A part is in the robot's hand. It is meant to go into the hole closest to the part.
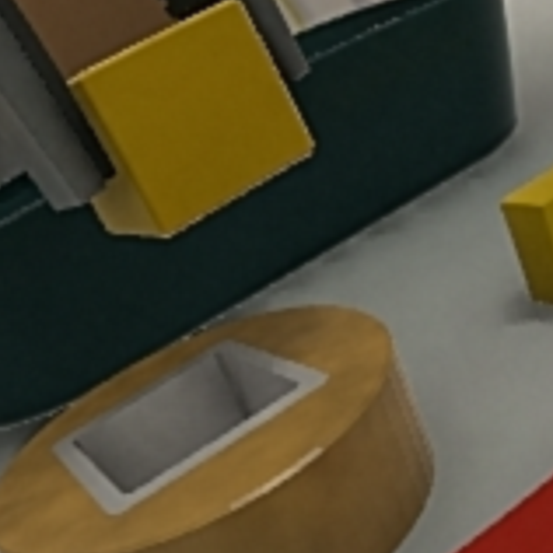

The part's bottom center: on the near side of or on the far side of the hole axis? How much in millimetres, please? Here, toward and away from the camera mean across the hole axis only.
far side, 10 mm
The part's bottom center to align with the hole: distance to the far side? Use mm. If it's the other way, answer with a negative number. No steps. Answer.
-10
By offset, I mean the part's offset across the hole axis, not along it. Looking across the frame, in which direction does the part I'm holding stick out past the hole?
To the right.
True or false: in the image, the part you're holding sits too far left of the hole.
False
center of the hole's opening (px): (177, 415)
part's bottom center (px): (208, 194)
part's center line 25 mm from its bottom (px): (134, 59)
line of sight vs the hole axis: 69°
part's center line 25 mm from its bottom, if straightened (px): (138, 58)
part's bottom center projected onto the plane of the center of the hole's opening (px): (278, 342)
